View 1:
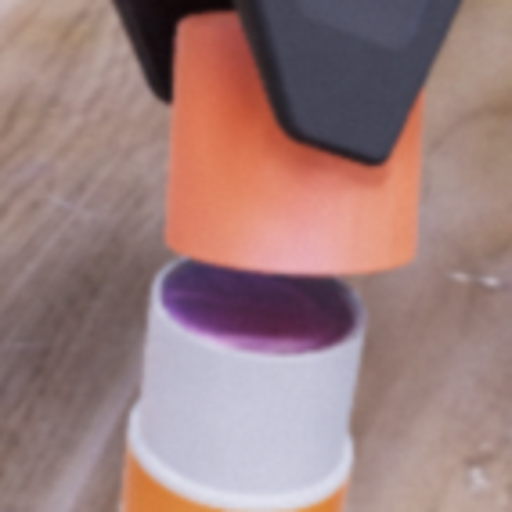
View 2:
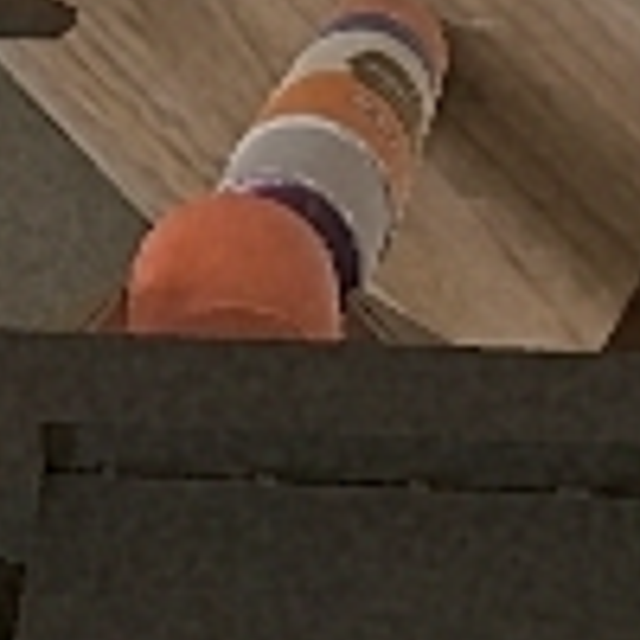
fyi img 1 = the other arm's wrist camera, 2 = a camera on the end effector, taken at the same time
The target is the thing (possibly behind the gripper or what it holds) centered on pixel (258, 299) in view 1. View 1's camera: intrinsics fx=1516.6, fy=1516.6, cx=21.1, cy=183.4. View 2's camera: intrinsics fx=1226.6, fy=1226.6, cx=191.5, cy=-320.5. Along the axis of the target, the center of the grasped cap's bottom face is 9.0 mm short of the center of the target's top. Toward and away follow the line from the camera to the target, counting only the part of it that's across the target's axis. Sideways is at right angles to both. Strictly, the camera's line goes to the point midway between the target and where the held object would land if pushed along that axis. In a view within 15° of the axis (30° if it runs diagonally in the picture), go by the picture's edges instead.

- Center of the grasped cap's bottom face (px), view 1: (288, 246)
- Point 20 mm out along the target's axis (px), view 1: (280, 140)
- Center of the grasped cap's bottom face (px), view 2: (233, 290)
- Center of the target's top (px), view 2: (278, 261)
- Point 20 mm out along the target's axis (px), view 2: (241, 337)
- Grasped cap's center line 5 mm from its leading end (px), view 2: (233, 313)
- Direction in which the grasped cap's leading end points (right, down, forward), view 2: [0.03, -0.09, 1.00]
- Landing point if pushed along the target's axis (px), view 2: (250, 258)
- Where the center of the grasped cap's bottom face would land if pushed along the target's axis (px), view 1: (278, 316)
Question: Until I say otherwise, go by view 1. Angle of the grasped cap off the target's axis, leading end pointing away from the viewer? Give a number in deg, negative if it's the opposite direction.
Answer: -15
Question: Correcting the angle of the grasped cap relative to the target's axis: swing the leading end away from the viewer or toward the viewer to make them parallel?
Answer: Away
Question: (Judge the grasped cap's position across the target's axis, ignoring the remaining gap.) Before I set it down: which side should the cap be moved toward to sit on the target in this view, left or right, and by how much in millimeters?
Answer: Left, 2 millimeters
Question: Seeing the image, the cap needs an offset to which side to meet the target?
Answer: The left
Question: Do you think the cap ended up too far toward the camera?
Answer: Yes
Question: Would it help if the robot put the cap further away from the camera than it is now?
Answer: Yes
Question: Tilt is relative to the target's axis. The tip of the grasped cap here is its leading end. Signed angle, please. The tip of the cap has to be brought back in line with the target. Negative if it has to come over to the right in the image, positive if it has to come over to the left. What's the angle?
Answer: 5°
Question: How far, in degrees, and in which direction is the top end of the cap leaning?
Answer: 5° to the left
